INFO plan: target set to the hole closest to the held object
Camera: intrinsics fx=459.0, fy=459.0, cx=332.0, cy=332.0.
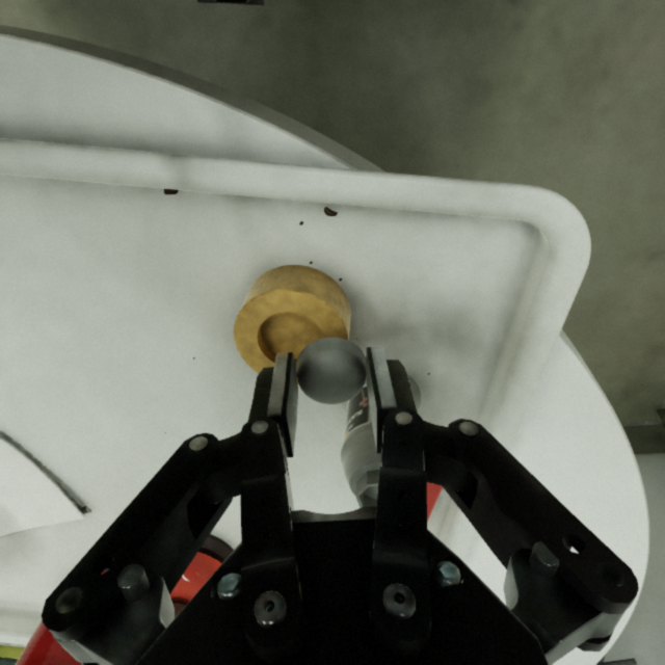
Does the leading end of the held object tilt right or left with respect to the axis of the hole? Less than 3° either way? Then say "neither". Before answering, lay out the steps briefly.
Leading end at (331, 366)
10 mm back along its center line: (332, 381)
If it were straight, that would be at (329, 382)
The difference has a component of 2.4 px right
At about 2.48 px/mm, that's 2.4 / 2.48 = 1.0 mm
Its tail end leans asin(1.0 / 10) = 6° that way, so its leading end points left
Final answer: Left
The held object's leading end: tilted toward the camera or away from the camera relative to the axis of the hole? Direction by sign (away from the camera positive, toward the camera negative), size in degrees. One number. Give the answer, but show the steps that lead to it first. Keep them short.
If it were straight, the held object would be seen about 38° from end-on
It's seen about 37° from end-on
Its tail end leans 38 - 37 = 1° toward the camera, so its leading end points away from the camera
Final answer: 1
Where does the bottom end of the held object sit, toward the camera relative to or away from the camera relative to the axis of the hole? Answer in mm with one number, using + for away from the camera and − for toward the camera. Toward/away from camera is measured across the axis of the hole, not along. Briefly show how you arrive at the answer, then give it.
Leading end at (331, 366), hole at (290, 341)
Gap along the axis ≈ 18.7 mm
Pushed straight in, it lands at (334, 341)
Its miss has a component of 8.0 px toward the camera
Scale that way ≈ 1.79 px/mm
Offset = 8.0 / 1.79 = 4.5 mm
Final answer: -4.5
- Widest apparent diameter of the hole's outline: 68 px
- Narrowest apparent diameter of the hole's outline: 54 px
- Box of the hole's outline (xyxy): [257, 312, 324, 367]
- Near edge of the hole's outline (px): (295, 312)
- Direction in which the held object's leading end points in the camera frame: [-0.03, -0.55, 0.84]
